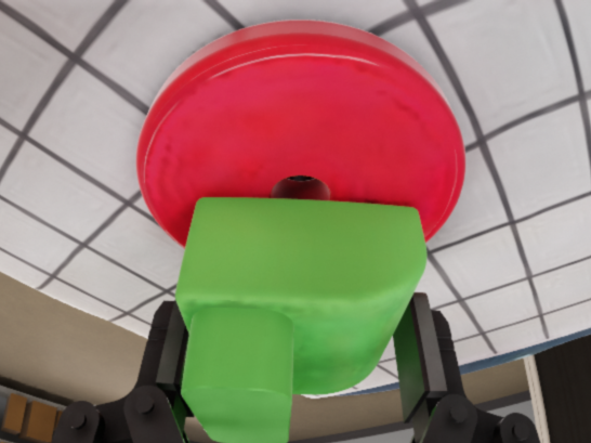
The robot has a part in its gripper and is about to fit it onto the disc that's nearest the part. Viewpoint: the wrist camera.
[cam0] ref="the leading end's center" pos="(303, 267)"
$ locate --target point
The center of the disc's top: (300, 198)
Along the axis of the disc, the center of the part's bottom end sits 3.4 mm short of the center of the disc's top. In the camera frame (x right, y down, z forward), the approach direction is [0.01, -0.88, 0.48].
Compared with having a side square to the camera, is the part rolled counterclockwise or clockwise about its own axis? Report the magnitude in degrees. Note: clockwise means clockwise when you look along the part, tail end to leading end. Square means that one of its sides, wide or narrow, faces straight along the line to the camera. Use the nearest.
3 degrees clockwise
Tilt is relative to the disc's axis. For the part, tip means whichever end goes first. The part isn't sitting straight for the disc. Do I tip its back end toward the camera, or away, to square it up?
Away
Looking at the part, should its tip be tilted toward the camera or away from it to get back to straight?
toward
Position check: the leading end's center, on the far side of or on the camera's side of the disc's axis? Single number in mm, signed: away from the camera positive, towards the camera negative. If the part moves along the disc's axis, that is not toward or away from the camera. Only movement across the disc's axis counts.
30.2
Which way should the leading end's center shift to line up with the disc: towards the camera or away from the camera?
towards
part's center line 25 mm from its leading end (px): (302, 332)
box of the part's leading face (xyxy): [194, 196, 420, 318]
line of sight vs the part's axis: 53 degrees
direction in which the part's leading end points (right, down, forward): [0.02, -0.86, 0.51]
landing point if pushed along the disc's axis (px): (303, 259)
